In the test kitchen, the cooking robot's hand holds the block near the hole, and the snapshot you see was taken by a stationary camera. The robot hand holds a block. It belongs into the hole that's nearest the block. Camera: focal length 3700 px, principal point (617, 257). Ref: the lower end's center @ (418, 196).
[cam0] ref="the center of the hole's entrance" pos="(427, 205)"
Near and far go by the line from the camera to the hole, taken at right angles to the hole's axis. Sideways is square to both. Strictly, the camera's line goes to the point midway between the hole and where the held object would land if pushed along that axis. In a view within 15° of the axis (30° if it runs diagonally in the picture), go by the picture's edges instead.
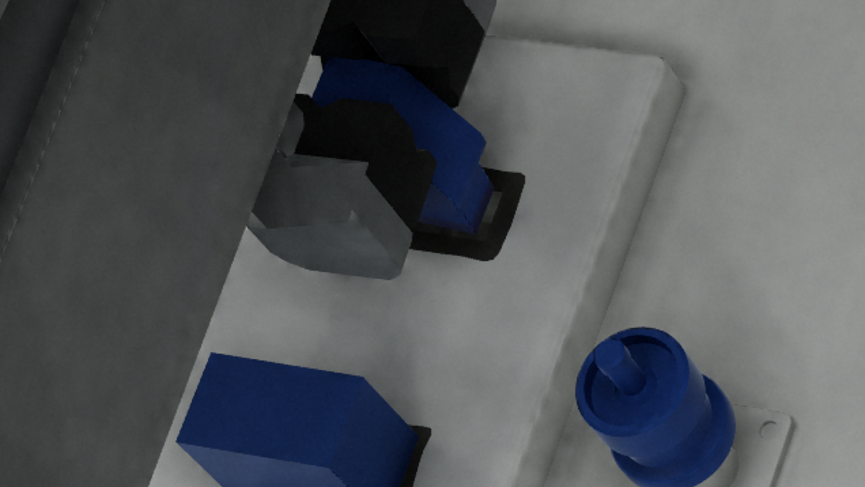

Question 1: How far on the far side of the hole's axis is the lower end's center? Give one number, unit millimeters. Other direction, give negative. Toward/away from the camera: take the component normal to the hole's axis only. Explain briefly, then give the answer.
Lower end at (418, 196), hole at (427, 205)
Gap along the axis ≈ 3.1 mm
Pushed straight in, it lands at (428, 208)
Its miss has a component of 3.4 px toward the camera
Scale that way ≈ 6.37 px/mm
Offset = 3.4 / 6.37 = 0.5 mm
Final answer: -0.5
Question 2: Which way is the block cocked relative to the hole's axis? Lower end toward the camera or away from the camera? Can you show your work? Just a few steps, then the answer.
If it were straight, the block would be seen about 38° from end-on
It's seen about 34° from end-on
Its rear end leans 38 - 34 = 4° toward the camera, so its lower end points away from the camera
Final answer: Away
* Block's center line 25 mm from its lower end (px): (355, 97)
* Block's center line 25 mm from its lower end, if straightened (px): (336, 95)
